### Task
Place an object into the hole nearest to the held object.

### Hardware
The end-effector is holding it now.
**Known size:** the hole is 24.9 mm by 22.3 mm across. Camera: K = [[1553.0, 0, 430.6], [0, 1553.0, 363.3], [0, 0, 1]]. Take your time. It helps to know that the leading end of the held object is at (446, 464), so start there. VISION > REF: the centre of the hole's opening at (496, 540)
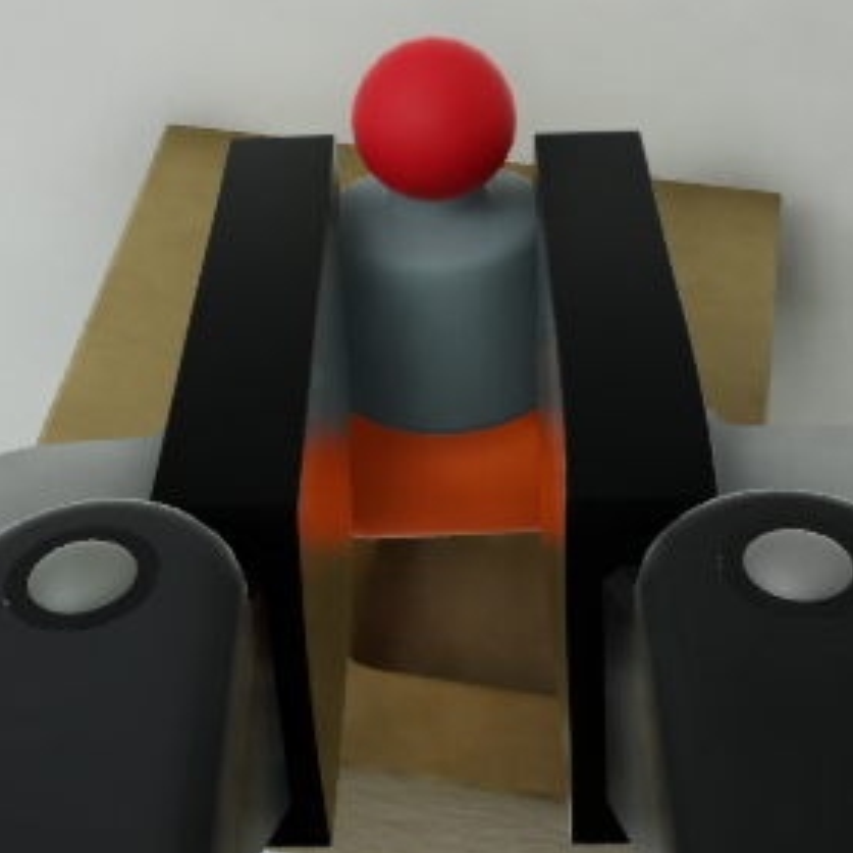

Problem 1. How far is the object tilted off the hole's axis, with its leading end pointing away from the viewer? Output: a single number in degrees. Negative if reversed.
-19

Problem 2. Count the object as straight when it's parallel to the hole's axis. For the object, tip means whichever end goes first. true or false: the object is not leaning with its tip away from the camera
true

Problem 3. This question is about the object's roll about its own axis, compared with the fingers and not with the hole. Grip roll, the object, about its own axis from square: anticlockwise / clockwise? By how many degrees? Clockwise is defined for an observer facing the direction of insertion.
1° anticlockwise

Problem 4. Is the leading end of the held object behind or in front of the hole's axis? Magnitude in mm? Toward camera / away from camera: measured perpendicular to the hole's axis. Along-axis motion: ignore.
3.1 mm in front

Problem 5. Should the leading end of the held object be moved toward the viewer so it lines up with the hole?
No

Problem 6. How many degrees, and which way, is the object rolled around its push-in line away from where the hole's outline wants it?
12° counterclockwise.

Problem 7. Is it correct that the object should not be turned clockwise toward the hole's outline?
No

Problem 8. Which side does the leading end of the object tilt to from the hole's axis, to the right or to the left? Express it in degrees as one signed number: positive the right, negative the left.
2

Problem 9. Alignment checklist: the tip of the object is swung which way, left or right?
right
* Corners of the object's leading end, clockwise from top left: (340, 395), (547, 386), (569, 544), (331, 555)
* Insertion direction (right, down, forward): [0.02, 0.61, 0.79]
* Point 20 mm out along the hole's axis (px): (500, 386)
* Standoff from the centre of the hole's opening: 15.1 mm
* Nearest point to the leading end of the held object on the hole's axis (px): (499, 428)
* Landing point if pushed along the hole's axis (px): (449, 575)
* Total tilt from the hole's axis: 19°
